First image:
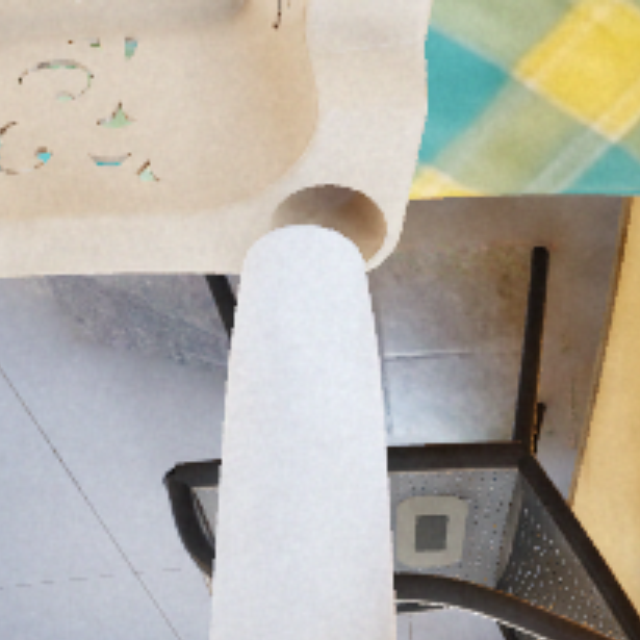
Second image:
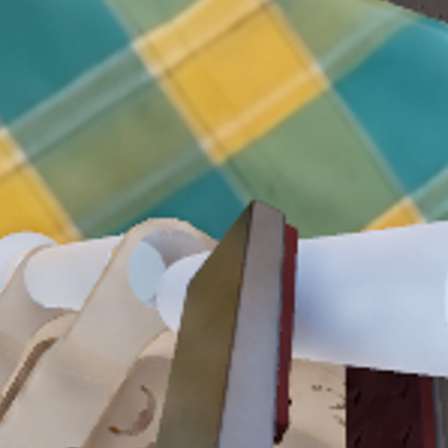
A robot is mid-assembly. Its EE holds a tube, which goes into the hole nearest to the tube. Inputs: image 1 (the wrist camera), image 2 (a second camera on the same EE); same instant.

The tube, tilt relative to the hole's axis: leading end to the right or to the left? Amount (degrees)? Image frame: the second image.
0°
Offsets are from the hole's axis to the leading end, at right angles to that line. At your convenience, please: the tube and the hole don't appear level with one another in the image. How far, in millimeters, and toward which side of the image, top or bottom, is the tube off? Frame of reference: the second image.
Toward the bottom, 5.0 mm
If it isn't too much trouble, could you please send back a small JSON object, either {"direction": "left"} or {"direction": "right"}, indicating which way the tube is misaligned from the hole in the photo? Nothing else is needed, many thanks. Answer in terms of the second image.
{"direction": "right"}
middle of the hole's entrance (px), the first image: (328, 229)
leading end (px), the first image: (303, 269)
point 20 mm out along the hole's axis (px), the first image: (332, 324)
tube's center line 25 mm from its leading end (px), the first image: (304, 416)
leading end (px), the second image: (196, 297)
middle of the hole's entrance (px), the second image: (169, 270)
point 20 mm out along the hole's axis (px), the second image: (198, 269)
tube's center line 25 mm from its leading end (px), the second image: (239, 298)
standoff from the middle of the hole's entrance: 13.6 mm
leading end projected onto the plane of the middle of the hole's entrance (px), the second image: (177, 296)
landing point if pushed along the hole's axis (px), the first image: (302, 208)
